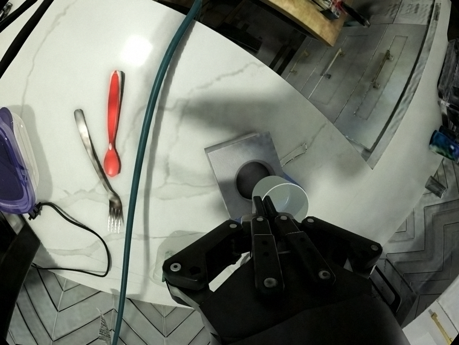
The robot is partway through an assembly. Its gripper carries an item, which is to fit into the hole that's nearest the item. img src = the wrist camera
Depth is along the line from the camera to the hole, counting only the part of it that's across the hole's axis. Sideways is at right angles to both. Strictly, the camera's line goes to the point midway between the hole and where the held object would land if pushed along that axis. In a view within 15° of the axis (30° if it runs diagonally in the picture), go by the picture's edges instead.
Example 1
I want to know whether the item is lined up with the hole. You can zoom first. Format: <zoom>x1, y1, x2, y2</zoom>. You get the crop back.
<zoom>220, 130, 320, 230</zoom>
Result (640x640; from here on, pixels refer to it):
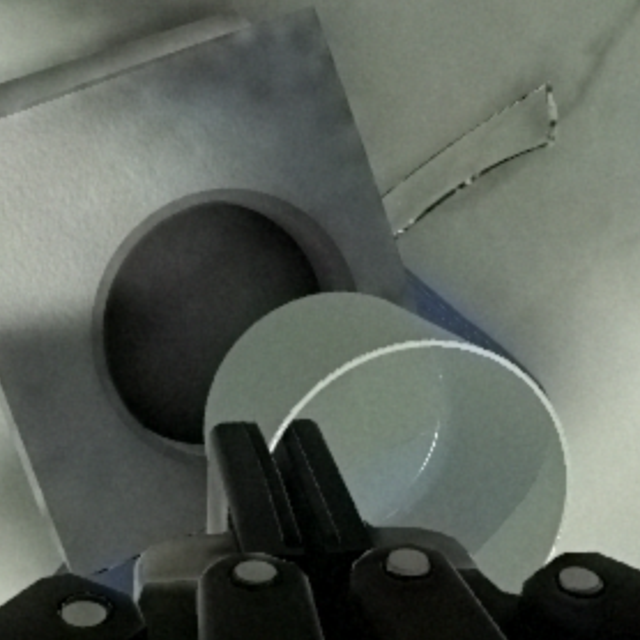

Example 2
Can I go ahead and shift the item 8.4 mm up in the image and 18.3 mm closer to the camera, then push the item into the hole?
No. Swing the item's rear end 8 degrees up in the image and 3 degrees farther from the camera, pivoting on its leading end. Then make that move, and push it straight in.

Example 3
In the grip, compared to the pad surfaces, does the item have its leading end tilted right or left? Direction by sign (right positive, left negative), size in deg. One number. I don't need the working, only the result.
-2

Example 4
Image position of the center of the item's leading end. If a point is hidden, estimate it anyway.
[329, 418]

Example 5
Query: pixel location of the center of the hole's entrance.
[230, 330]

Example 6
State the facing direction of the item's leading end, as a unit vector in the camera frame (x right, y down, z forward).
[-0.05, -0.15, 0.99]

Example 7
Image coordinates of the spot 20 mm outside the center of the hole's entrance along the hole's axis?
[264, 340]

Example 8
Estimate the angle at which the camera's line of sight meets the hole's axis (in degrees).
17 degrees

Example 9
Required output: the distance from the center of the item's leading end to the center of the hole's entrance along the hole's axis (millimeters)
14.1 mm

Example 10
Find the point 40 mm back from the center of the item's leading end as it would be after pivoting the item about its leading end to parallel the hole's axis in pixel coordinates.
[427, 460]

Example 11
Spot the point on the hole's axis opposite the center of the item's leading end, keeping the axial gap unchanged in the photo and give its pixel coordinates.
[253, 337]

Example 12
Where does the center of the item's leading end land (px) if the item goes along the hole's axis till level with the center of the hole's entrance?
[302, 406]
